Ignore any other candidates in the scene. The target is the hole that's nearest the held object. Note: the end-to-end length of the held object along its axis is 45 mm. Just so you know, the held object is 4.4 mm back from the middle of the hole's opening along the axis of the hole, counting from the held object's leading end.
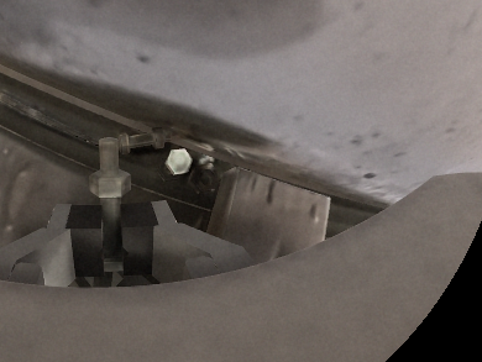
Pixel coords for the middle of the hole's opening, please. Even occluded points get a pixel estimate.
(103, 277)
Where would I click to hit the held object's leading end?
(113, 263)
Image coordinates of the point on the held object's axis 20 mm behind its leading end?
(111, 213)
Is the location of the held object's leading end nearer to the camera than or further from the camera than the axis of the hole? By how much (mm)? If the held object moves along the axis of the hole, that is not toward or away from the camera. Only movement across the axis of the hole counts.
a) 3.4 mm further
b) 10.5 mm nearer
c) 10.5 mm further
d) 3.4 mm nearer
a
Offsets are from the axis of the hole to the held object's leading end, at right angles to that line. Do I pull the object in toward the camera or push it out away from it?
Pull it in toward the camera, 3.4 mm.
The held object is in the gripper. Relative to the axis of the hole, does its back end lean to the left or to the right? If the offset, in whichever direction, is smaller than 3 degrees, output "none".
Left
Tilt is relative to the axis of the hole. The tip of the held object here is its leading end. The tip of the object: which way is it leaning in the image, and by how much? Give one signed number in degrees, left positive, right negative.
-6°
